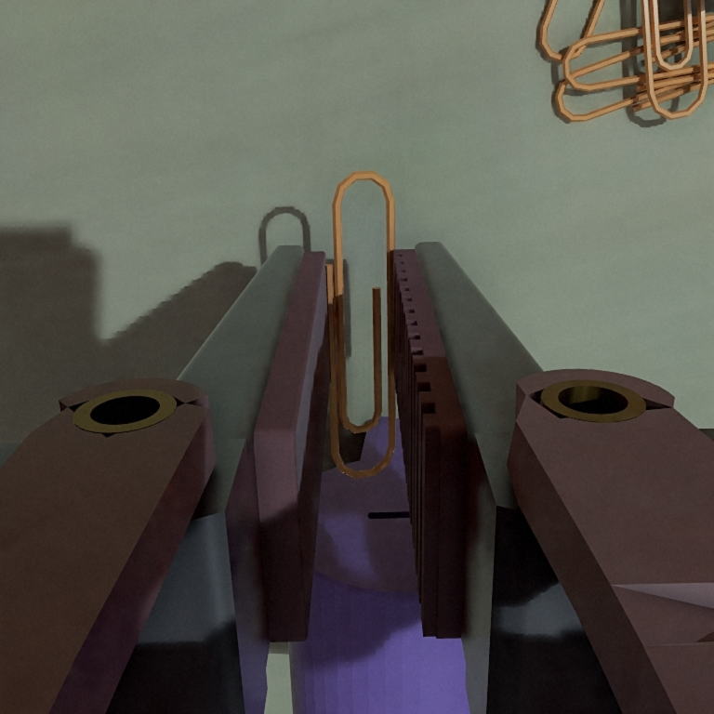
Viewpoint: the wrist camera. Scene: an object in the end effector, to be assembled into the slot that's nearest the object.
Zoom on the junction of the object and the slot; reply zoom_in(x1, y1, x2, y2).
zoom_in(180, 260, 520, 600)
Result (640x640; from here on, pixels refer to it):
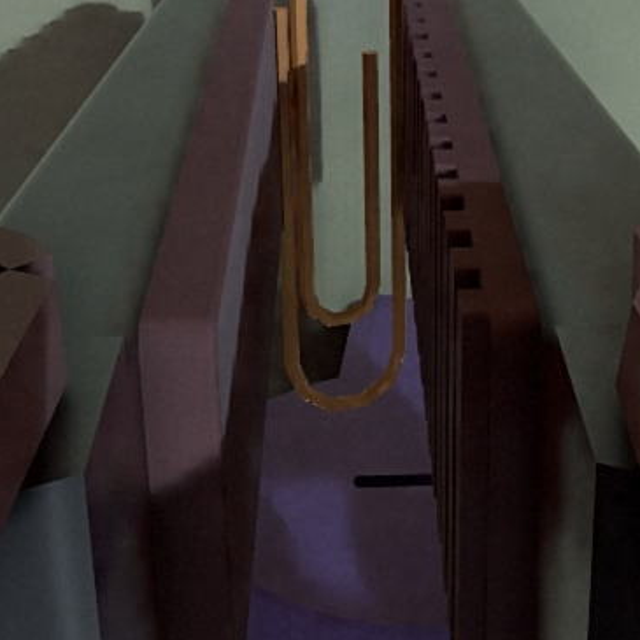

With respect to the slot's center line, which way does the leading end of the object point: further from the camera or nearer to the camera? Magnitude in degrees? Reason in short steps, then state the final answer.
Leading end at x=347, y=408
30 mm back along its center line: x=339, y=62
If it were straight, that would be at x=342, y=64
The difference has a component of 1.8 px further from the camera
At about 3.9 px/mm, that's 1.8 / 3.9 = 0.5 mm
Its back end leans asin(0.5 / 30) = 1° that way, so its leading end points nearer to the camera
Answer: Nearer, 1°

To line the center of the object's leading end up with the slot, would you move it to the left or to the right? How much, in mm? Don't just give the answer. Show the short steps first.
Leading end at x=347, y=408, slot at x=417, y=480
Gap along the axis ≈ 8.1 mm
Pushed straight in, it lands at x=348, y=491
Its miss has a component of 68.1 px to the left
Scale that way ≈ 11.64 px/mm
Offset = 68.1 / 11.64 = 5.9 mm
Answer: Right, 5.9 mm

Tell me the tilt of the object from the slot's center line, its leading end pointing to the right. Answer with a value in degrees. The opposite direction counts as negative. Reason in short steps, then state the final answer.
Leading end at x=347, y=408
30 mm back along its center line: x=339, y=62
If it were straight, that would be at x=342, y=64
The difference has a component of 2.5 px to the left
At about 13.17 px/mm, that's 2.5 / 13.17 = 0.2 mm
Its back end leans asin(0.2 / 30) = 0° that way
Answer: 0

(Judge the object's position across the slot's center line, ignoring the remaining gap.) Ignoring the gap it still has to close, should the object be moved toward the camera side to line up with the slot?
No

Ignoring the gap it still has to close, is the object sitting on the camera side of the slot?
Yes

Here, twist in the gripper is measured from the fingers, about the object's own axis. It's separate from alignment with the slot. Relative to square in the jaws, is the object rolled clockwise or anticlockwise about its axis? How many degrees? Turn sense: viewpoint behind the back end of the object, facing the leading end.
Anticlockwise, 15°

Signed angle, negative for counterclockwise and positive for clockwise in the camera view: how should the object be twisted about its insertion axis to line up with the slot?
14°

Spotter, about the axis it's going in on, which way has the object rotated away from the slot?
Counterclockwise
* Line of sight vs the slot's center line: 57°
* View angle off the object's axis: 60°
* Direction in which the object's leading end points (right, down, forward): [0.02, 0.93, 0.36]
